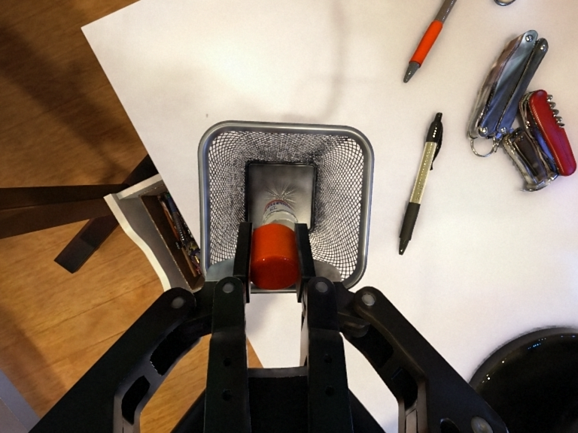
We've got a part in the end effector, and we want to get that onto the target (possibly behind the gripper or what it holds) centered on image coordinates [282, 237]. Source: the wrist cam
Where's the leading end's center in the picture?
(273, 241)

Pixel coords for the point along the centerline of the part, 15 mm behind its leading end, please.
(274, 260)

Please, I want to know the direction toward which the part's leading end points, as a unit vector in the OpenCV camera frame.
[-0.06, -0.62, 0.78]

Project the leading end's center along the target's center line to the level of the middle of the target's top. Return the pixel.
(273, 237)

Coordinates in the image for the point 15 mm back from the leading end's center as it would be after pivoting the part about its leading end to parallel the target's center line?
(274, 248)

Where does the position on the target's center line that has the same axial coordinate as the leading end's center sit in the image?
(283, 241)

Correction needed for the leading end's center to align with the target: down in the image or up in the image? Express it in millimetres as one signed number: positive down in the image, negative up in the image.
0

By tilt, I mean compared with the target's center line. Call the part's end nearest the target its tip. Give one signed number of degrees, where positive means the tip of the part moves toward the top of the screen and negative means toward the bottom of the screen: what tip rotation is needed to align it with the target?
-29

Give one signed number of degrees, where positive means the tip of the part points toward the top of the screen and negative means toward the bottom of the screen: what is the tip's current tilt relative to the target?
29

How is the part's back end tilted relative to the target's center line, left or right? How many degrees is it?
0 degrees
